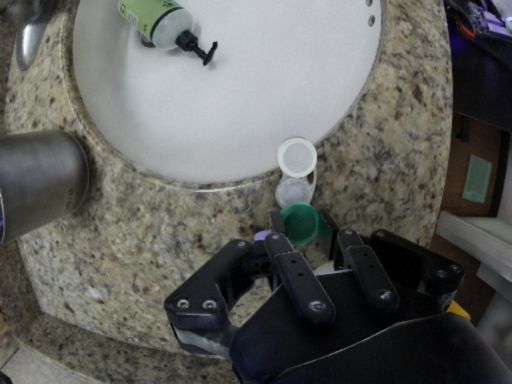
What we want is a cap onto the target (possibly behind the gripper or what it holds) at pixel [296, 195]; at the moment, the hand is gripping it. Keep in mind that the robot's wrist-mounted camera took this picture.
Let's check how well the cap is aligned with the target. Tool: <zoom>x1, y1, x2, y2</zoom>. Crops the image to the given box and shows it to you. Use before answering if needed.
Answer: <zoom>220, 150, 340, 270</zoom>
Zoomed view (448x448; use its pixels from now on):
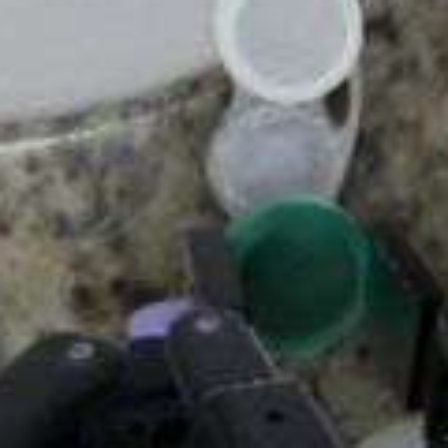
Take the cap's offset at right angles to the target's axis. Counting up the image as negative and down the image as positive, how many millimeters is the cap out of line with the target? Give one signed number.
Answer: +14.0 mm
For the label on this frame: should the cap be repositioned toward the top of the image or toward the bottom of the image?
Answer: Top
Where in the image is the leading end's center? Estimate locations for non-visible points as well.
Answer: [289, 266]
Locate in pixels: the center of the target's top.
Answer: [284, 171]
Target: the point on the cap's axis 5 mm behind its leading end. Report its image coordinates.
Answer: [294, 275]
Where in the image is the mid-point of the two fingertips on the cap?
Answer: [289, 265]
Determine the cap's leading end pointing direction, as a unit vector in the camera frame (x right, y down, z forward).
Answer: [-0.02, -0.23, 0.97]
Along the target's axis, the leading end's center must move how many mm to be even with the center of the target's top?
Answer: Can't tell exactly from this far: probably 17 to 37 mm. A closer look would settle it.
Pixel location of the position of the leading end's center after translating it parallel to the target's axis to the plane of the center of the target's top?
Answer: [271, 233]
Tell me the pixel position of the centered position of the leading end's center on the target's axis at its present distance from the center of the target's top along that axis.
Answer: [303, 197]
